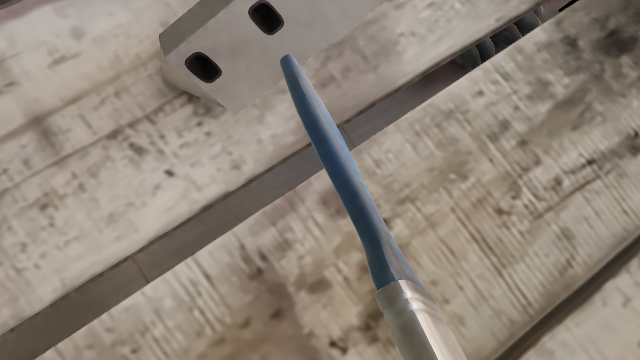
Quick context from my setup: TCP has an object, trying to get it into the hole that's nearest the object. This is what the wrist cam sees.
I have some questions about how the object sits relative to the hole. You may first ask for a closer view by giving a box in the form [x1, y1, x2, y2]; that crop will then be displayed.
[190, 0, 380, 190]
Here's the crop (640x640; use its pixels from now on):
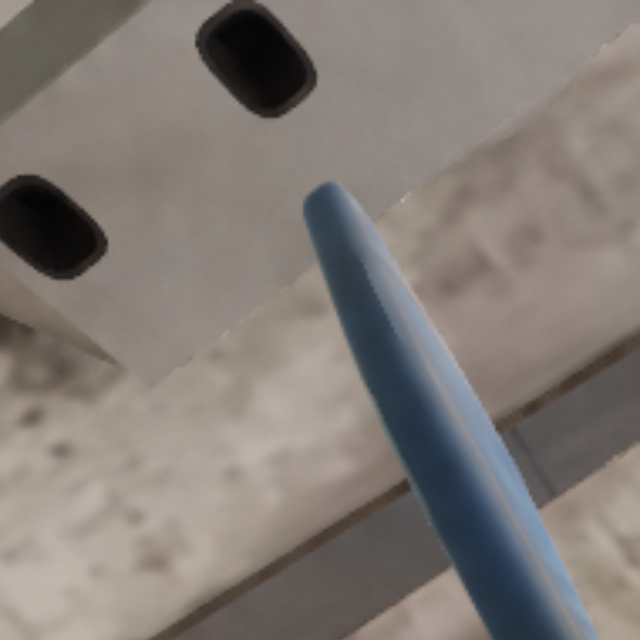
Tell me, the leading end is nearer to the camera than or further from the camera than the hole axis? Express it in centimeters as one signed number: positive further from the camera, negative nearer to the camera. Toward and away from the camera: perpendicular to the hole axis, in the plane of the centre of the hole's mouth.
0.16
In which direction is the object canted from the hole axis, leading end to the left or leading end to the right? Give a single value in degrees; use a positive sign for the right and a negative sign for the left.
-1
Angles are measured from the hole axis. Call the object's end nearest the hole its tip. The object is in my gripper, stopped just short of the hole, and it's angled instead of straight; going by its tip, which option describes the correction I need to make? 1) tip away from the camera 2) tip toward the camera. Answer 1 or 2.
1
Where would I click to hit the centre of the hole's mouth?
[257, 60]
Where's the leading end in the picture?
[322, 192]
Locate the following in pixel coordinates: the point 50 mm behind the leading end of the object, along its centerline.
[483, 514]
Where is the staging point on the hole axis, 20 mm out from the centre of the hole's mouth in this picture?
[302, 154]
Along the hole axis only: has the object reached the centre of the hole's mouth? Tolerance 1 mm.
No
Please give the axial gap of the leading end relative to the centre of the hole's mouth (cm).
2.54 cm
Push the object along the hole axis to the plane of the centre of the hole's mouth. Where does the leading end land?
[264, 70]
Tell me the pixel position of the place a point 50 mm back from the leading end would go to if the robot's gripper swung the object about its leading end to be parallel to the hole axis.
[470, 498]
